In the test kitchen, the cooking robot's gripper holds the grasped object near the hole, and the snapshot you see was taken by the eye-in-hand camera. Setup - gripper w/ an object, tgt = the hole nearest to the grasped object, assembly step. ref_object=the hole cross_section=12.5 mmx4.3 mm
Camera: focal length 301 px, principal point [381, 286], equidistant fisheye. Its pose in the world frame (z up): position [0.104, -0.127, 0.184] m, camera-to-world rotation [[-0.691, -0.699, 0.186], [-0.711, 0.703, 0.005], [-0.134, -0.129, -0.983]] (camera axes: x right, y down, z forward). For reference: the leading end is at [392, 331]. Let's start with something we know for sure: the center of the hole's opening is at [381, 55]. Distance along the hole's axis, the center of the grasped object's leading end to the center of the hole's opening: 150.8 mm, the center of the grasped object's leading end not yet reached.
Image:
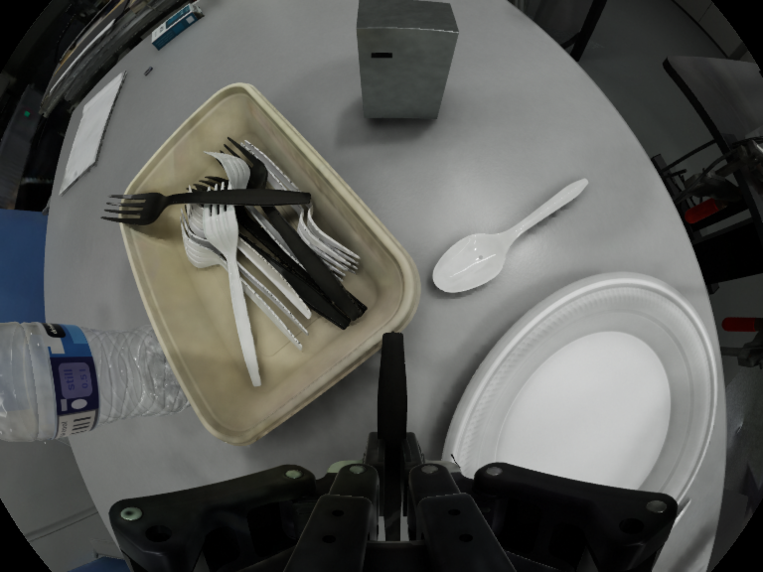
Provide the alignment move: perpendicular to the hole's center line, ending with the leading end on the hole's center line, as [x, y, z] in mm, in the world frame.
[3.1, 3.2, -2.3]
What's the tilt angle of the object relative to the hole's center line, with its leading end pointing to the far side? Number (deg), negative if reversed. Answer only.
-3
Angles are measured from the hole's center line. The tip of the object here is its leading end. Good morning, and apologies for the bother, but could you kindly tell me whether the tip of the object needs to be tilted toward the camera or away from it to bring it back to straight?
Away
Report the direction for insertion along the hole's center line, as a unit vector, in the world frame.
[0.72, -0.70, 0.00]
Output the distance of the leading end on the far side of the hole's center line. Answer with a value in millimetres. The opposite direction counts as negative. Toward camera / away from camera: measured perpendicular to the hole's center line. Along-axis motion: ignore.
-2.8
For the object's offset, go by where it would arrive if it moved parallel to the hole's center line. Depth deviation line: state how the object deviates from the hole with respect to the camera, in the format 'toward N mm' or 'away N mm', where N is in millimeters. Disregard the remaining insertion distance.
toward 2.8 mm
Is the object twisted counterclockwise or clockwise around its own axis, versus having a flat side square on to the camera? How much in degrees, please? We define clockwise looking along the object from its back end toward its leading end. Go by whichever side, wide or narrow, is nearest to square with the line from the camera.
4° clockwise
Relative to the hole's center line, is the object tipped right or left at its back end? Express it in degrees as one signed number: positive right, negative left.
1
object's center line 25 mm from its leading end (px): [393, 393]
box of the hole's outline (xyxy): [370, 52, 392, 58]
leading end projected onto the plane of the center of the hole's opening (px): [389, 51]
